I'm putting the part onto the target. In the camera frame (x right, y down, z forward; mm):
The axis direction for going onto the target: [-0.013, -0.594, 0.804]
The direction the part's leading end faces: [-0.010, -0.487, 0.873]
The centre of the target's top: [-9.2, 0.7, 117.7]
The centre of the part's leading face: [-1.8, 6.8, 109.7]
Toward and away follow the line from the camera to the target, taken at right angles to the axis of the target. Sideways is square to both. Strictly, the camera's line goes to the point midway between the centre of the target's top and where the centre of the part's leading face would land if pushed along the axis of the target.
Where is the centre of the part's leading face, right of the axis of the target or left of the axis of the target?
Right
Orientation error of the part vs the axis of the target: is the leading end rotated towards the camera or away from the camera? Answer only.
Away
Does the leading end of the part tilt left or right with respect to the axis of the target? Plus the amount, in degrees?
Right, 0.6 deg
